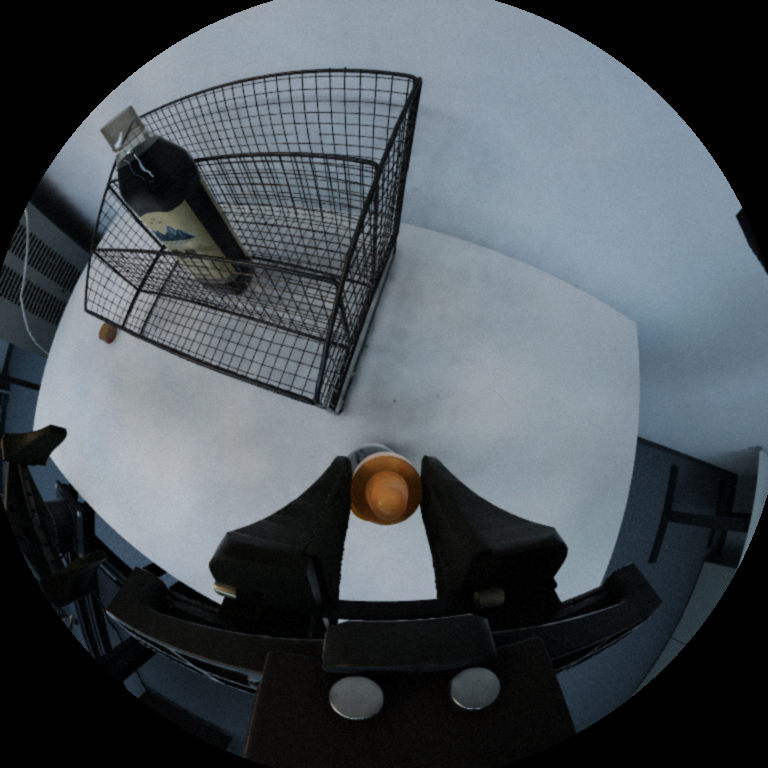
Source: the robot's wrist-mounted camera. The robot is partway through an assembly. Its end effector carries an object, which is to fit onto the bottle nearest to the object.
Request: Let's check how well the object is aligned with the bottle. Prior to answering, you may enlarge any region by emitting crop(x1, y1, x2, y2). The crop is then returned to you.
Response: crop(310, 420, 460, 570)
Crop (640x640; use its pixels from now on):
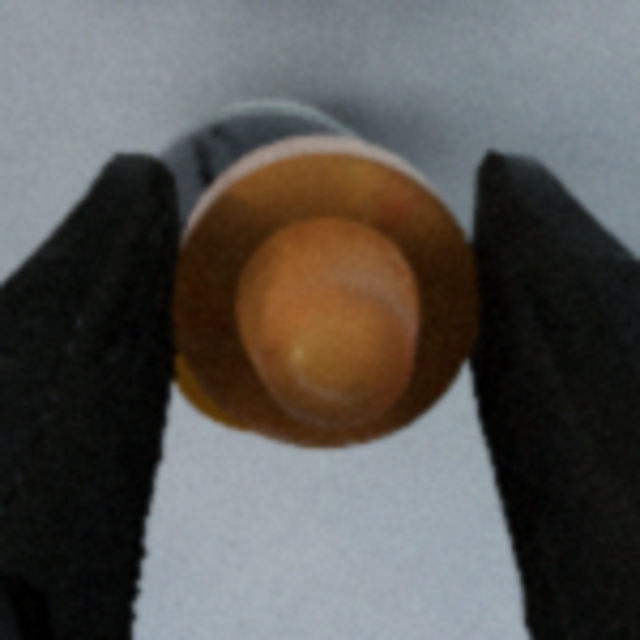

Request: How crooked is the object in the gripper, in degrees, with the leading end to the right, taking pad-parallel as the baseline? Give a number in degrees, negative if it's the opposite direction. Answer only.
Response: 0

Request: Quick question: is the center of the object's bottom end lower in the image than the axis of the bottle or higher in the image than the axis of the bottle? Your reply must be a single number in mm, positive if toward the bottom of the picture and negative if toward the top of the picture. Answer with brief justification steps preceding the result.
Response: Leading end at (321, 274), bottle at (262, 339)
Gap along the axis ≈ 15.8 mm
Pushed straight on, it lands at (316, 254)
Its miss has a component of 85.3 px toward the top of the picture
Scale that way ≈ 7.74 px/mm
Offset = 85.3 / 7.74 = 11.0 mm
So: -11.0
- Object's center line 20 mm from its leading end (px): (327, 306)
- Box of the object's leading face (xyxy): [180, 136, 461, 408]
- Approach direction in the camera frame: [-0.03, 0.20, 0.98]
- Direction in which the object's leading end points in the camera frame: [-0.02, 0.21, 0.98]
